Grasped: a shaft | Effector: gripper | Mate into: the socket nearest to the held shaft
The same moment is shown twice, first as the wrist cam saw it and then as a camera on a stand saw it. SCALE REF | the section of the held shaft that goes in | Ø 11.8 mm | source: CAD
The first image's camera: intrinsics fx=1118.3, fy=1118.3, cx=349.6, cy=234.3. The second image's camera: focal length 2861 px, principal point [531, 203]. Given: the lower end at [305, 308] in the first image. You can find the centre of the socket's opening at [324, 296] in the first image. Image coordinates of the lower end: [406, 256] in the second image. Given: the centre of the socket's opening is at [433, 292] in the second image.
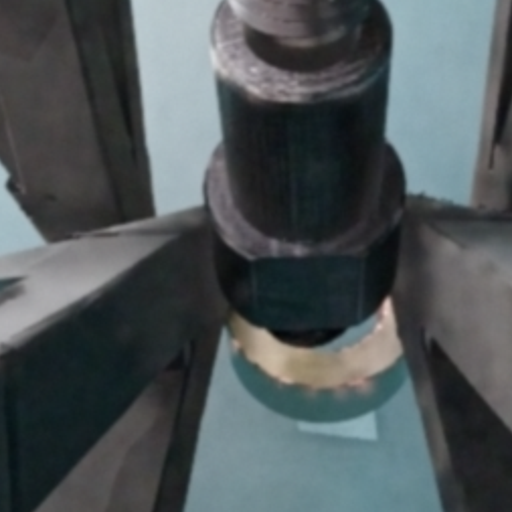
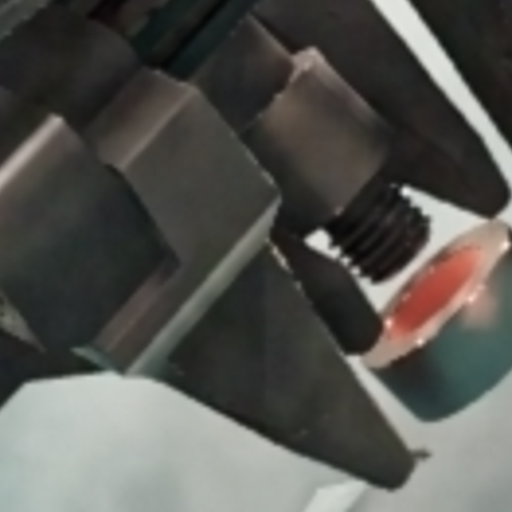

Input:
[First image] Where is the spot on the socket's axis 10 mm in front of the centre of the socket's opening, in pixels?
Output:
[325, 252]
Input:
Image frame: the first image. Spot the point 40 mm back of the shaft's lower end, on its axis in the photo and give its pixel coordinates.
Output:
[300, 93]
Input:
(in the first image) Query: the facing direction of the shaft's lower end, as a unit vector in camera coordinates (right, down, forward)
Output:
[-0.02, 0.53, 0.85]
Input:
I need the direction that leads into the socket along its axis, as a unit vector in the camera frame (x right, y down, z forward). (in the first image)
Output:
[-0.04, 0.56, 0.83]
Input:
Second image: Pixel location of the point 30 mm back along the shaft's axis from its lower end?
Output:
[236, 85]
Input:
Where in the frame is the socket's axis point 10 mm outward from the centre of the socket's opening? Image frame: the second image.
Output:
[377, 236]
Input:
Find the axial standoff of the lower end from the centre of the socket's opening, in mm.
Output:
4.3 mm
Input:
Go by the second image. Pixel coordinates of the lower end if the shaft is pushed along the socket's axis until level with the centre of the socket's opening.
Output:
[430, 280]
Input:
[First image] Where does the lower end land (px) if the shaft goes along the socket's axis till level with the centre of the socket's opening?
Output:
[305, 326]
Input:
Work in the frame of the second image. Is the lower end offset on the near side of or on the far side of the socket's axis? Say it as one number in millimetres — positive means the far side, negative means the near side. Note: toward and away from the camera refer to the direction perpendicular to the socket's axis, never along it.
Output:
4.7
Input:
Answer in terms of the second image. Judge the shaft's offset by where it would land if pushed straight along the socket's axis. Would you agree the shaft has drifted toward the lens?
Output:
No
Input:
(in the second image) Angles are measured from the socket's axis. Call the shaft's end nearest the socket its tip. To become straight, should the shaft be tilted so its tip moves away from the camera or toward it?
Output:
It should be tilted so its tip moves away from the camera.
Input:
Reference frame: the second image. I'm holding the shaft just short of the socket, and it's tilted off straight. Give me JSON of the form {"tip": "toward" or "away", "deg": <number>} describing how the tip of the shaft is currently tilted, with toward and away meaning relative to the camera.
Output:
{"tip": "toward", "deg": 2}
